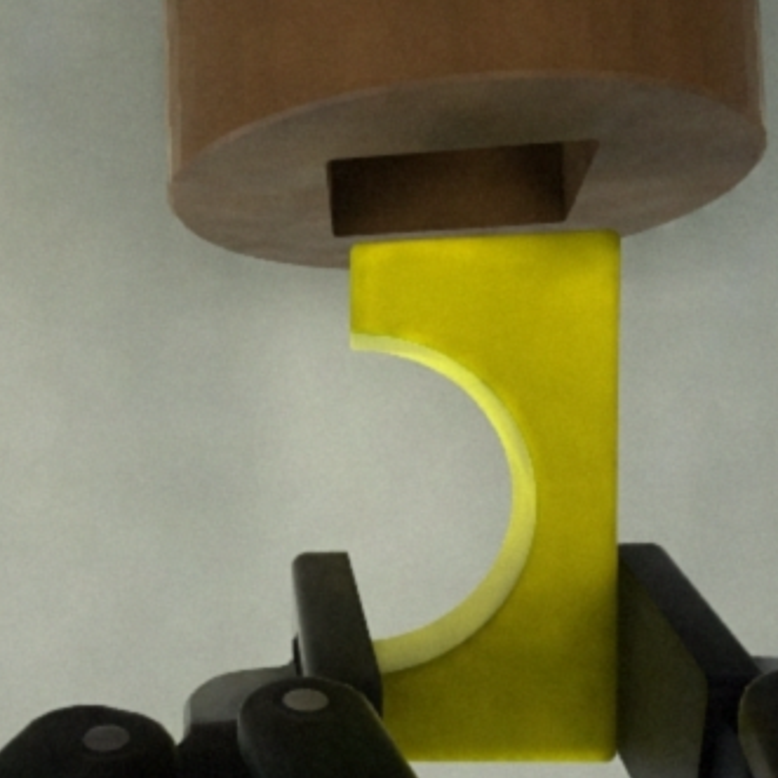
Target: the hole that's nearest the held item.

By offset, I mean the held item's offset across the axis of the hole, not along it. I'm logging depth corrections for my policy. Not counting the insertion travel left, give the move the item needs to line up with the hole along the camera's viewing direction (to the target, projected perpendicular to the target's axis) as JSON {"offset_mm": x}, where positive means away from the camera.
{"offset_mm": 13}
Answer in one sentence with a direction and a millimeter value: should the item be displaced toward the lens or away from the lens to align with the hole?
It should be displaced 13 mm away from the lens.
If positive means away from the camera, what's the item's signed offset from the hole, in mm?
-13 mm
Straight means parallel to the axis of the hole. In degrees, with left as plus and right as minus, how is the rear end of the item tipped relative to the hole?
+2°
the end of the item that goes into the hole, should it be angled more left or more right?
left
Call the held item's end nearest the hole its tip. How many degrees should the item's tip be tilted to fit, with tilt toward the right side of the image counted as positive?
-2°
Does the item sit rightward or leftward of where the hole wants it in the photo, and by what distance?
Rightward, 2 mm
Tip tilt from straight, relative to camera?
8° toward the camera.
